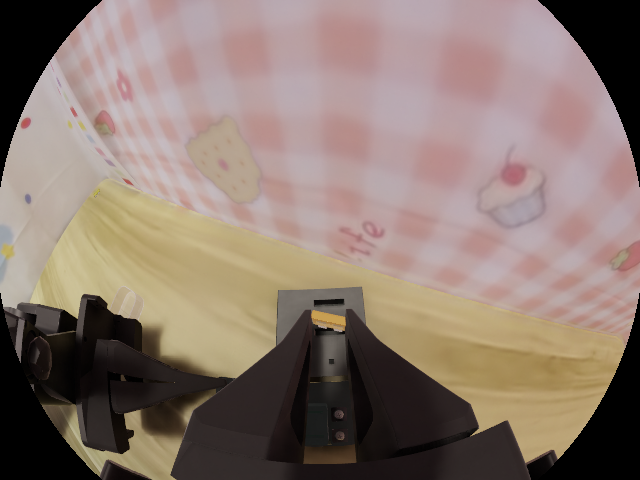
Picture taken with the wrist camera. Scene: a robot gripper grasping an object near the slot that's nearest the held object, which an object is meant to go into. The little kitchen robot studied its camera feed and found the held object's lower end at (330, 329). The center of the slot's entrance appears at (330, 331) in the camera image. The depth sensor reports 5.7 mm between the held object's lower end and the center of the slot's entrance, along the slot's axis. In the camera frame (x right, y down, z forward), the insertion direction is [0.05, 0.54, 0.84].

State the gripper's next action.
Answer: Swing the object's tail end 9 degrees down in the image, pivoting on its leading end. Turn it 16 degrees counterclockwise, as seen from its tail end. Then guide it straight in.
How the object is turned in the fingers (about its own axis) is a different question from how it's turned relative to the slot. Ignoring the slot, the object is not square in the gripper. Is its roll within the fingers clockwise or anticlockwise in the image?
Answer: Clockwise
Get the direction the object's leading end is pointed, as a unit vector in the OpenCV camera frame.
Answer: [0.07, 0.66, 0.75]
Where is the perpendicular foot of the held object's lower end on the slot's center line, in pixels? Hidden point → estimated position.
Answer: (330, 329)
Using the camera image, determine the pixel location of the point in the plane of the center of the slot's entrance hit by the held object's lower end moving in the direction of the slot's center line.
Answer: (330, 330)
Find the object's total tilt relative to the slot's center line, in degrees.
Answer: 9
